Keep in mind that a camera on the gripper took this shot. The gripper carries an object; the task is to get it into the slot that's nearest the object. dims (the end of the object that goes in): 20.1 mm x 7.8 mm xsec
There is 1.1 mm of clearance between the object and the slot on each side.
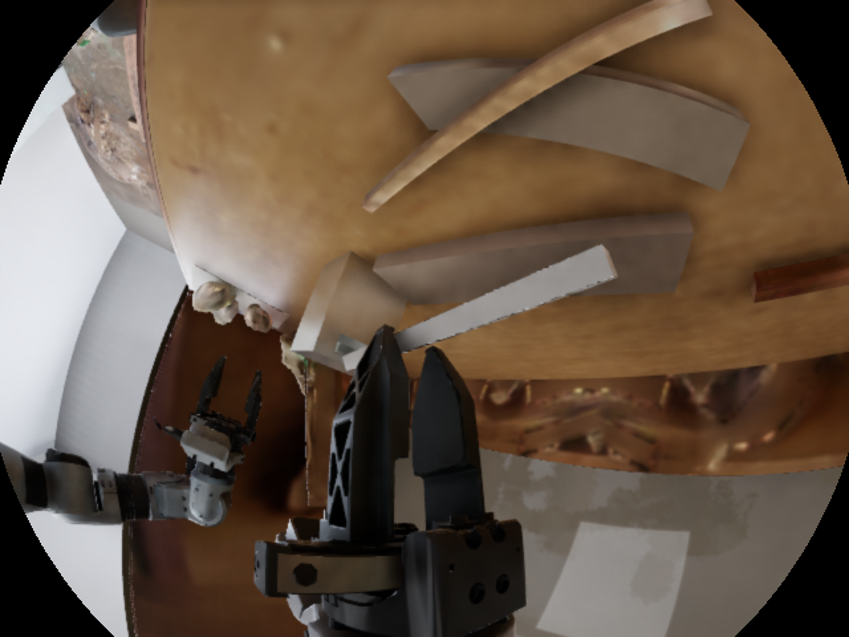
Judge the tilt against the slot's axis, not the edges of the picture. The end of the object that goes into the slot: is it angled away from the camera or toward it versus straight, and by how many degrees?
Away from the camera, 3°

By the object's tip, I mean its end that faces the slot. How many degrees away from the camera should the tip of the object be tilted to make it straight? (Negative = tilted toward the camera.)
-3°

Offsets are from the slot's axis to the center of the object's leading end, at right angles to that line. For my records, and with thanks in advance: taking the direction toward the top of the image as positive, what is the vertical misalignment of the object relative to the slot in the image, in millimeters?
-5.1 mm

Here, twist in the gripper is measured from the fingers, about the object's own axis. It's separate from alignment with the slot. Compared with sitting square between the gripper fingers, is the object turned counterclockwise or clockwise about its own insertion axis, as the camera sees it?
Counterclockwise

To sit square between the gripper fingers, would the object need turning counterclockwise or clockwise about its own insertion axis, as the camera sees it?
Clockwise

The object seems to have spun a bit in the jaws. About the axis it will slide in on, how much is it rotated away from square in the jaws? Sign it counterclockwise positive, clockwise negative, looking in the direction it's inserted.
31°

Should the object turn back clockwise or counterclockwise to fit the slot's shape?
clockwise

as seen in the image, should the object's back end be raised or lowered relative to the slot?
it should be lowered.

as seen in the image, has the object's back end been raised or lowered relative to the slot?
it's been raised.

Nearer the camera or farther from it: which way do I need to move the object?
Nearer the camera.

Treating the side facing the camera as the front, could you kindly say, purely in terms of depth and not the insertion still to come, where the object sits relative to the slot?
Behind it
